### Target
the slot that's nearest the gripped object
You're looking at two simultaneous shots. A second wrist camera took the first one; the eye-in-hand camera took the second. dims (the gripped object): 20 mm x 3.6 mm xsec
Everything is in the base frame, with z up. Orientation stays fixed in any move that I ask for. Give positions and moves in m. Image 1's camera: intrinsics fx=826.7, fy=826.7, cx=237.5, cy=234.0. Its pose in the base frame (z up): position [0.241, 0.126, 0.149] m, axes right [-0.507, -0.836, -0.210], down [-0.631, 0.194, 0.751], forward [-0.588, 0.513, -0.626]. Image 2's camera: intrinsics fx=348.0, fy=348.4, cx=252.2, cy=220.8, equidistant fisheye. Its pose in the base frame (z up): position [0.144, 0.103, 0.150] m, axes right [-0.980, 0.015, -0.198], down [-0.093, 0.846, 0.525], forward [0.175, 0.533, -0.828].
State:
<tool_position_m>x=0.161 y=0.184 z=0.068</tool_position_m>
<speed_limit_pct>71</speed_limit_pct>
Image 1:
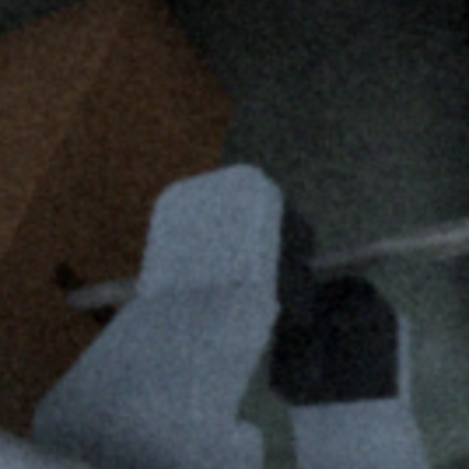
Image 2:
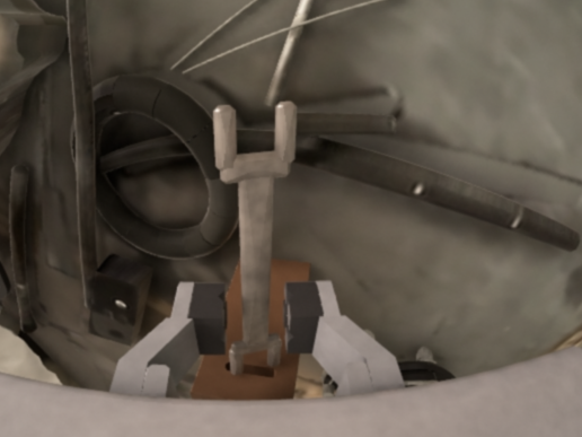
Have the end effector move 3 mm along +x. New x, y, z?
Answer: x=0.164 y=0.184 z=0.068
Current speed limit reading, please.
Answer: 71%
